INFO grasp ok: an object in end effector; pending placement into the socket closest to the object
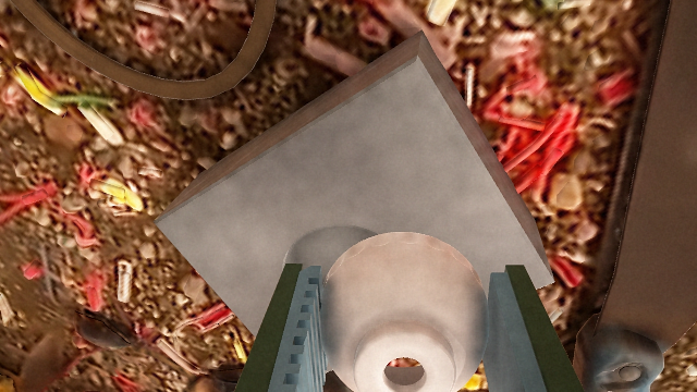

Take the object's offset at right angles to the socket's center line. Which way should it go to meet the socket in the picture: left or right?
Left
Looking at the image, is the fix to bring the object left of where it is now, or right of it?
The fix is to bring it left.
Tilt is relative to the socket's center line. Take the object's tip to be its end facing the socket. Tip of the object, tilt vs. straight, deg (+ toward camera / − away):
-8°
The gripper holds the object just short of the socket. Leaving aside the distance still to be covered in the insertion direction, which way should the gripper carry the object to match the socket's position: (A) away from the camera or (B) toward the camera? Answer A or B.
A
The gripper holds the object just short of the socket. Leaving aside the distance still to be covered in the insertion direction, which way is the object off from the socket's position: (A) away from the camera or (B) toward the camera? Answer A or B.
B
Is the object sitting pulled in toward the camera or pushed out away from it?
Pulled in toward the camera, 18.0 mm.
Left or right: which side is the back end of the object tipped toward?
Right
